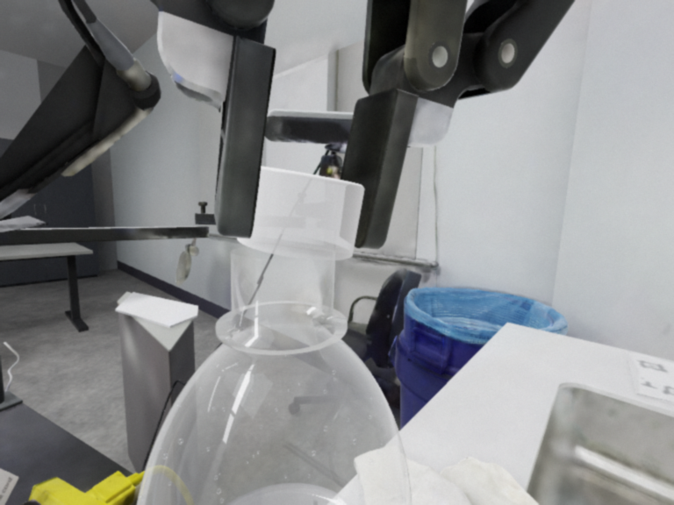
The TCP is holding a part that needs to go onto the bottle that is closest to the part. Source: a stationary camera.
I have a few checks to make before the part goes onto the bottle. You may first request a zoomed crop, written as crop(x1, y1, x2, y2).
crop(140, 160, 400, 420)
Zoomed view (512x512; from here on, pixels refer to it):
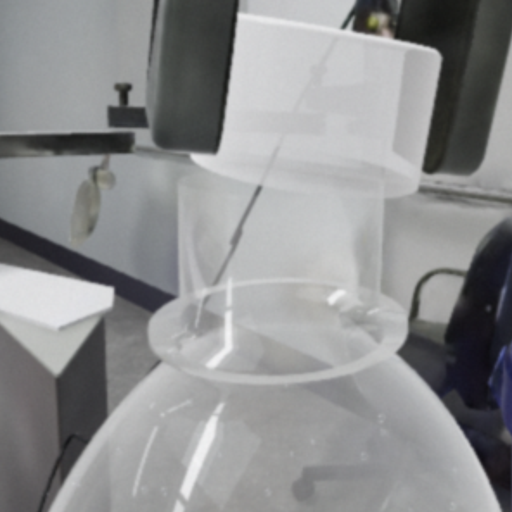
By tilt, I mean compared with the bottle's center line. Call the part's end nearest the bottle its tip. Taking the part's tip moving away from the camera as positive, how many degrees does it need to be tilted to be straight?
-4.2°
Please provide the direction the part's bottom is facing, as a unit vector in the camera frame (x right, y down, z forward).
[-0.17, 0.97, 0.19]
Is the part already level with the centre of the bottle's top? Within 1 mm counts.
No
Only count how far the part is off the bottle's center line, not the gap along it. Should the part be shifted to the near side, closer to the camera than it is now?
Yes
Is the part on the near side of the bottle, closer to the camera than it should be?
No
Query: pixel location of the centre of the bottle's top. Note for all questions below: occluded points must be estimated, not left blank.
[282, 311]
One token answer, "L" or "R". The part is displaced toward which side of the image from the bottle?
R
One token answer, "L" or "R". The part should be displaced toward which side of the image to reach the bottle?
L
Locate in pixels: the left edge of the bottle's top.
[150, 314]
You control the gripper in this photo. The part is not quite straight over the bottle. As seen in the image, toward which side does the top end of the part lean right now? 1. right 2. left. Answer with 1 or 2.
1
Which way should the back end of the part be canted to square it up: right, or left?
It should be canted left.
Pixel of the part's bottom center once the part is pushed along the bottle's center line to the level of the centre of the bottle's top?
[305, 304]
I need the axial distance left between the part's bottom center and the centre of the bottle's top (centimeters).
1.9
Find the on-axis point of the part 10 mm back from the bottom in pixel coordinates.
[318, 92]
